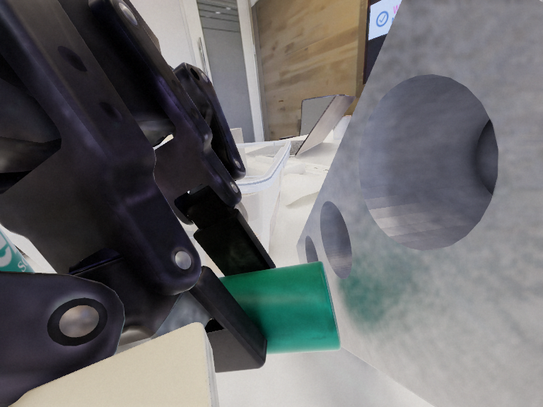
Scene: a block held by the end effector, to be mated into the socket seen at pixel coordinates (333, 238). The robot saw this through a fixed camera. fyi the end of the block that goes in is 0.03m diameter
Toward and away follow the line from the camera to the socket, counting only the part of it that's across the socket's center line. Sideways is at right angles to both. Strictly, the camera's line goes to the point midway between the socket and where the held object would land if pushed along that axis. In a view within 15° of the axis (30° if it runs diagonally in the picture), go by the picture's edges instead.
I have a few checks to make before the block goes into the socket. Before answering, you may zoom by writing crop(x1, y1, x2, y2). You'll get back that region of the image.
crop(130, 87, 450, 407)
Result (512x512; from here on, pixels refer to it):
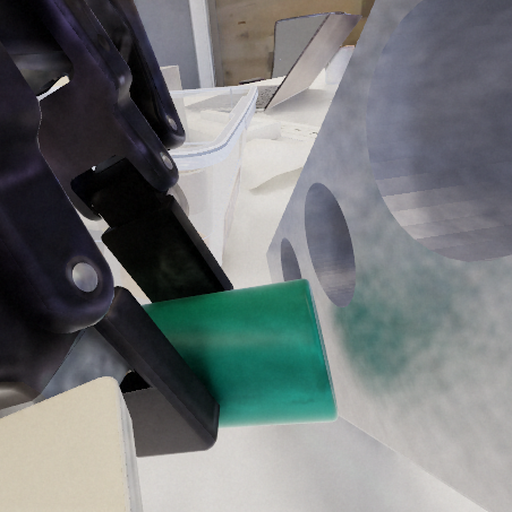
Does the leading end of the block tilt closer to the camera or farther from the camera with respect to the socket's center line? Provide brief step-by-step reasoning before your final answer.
If it were straight, the block would be seen about 75° from end-on
It's seen about 92° from end-on
Its rear end leans 92 - 75 = 17° farther from the camera, so its leading end points closer to the camera
Answer: closer
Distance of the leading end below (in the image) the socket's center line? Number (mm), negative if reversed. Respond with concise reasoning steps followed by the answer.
Leading end at x=322, y=342, socket at x=325, y=243
Gap along the axis ≈ 6.5 mm
Pushed straight in, it lands at x=349, y=337
Its miss has a component of 97.8 px down in the image
Scale that way ≈ 4.34 px/mm
Offset = 97.8 / 4.34 = 22.5 mm
Answer: 22.5
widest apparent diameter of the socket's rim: 127 px
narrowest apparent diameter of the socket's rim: 44 px
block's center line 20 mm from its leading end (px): x=240, y=351
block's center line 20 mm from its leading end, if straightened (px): x=238, y=357
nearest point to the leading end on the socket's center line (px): x=300, y=246
